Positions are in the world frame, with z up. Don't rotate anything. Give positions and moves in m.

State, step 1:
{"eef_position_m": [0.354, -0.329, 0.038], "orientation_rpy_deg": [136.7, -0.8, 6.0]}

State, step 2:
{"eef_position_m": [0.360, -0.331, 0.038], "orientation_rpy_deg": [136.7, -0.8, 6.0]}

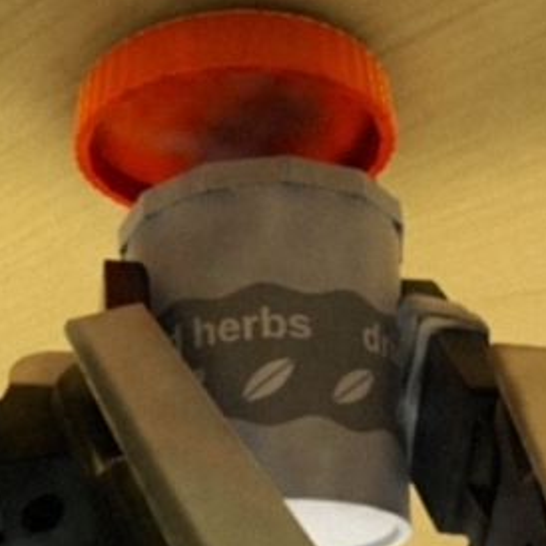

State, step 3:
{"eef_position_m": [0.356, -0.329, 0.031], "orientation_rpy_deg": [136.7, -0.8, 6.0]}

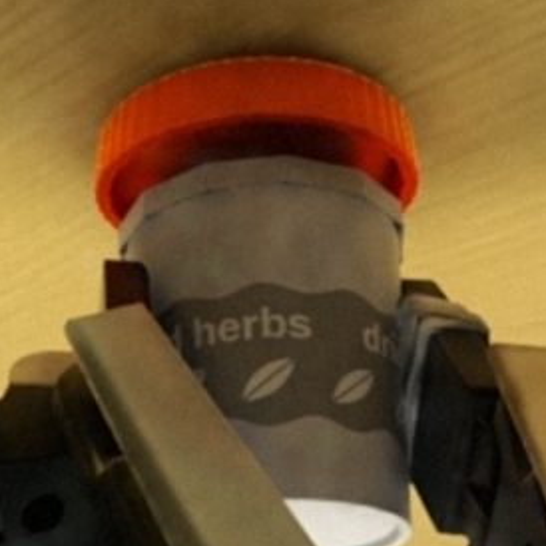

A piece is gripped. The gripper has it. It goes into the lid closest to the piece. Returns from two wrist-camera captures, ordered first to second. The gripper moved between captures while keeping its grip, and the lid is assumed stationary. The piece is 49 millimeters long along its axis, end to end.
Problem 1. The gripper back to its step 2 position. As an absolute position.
[0.360, -0.331, 0.038]
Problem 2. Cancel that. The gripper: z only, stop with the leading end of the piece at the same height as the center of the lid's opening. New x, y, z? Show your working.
Now at [0.356, -0.329, 0.031]
Move by [0.000, 0.000, -0.005]
x: 0.356 + 0.000 = 0.356
y: -0.329 + 0.000 = -0.329
z: 0.031 - 0.005 = 0.026
Answer: [0.356, -0.329, 0.026]
